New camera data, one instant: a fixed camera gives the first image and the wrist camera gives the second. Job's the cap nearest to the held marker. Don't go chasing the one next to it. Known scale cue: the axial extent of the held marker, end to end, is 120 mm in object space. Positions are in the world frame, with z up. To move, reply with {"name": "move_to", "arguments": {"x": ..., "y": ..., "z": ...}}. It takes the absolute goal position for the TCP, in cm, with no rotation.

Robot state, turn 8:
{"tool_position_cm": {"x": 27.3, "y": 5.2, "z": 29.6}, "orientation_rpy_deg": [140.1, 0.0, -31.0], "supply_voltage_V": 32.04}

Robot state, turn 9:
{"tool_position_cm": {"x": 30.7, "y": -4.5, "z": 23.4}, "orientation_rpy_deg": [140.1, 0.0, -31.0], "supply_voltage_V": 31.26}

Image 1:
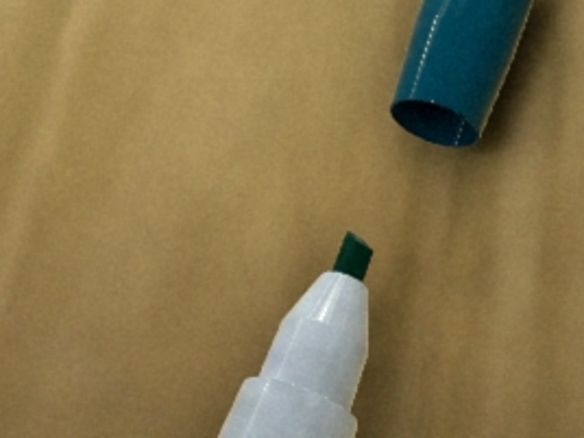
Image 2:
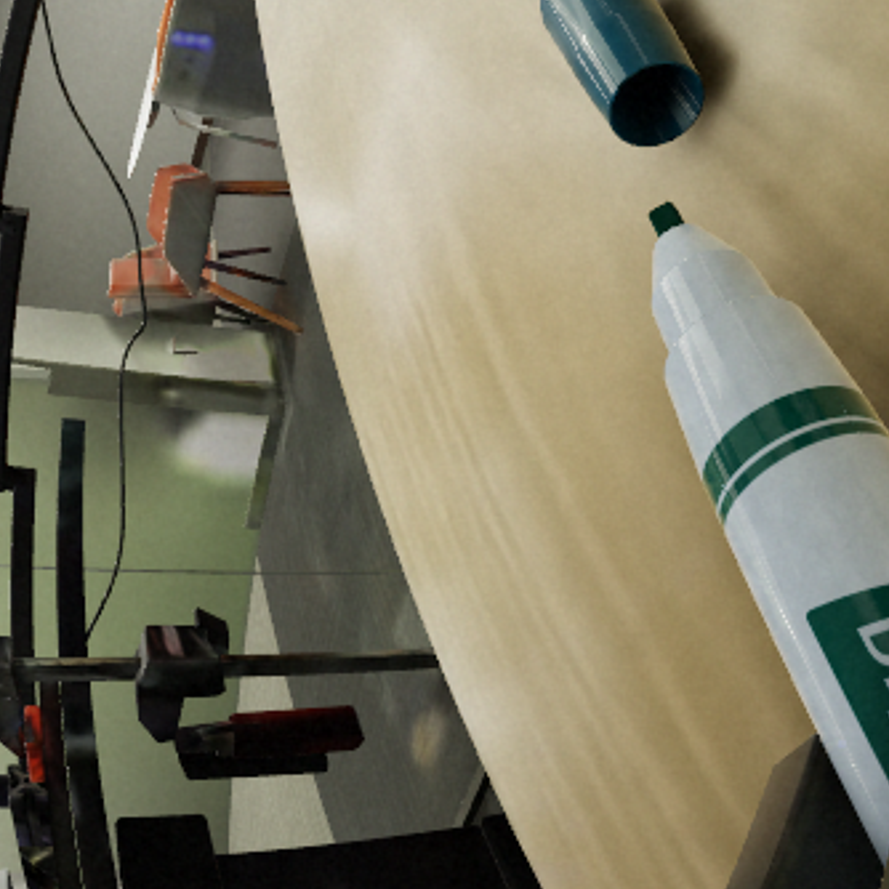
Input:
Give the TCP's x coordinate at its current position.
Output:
30.7 cm

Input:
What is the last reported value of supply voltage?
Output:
31.26 V
